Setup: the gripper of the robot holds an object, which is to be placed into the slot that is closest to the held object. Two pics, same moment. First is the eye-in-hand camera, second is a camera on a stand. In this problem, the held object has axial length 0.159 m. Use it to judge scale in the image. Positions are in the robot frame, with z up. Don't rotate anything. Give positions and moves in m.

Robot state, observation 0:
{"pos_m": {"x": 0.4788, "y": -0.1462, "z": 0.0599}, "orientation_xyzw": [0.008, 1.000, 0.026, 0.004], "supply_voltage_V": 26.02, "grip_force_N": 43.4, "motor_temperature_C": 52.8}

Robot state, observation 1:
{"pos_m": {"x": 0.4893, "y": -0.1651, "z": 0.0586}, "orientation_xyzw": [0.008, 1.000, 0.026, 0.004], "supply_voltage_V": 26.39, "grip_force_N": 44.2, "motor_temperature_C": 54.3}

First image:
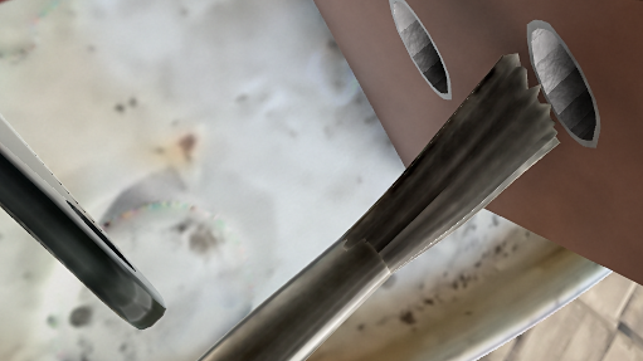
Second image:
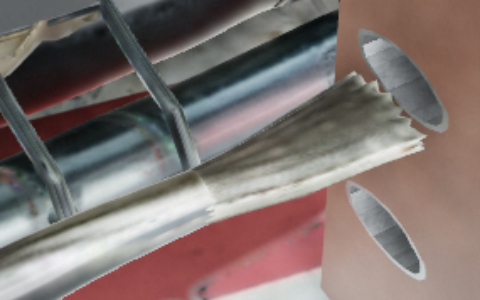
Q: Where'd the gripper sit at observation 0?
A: {"x": 0.4788, "y": -0.1462, "z": 0.0599}
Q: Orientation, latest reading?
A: [0.008, 1.000, 0.026, 0.004]
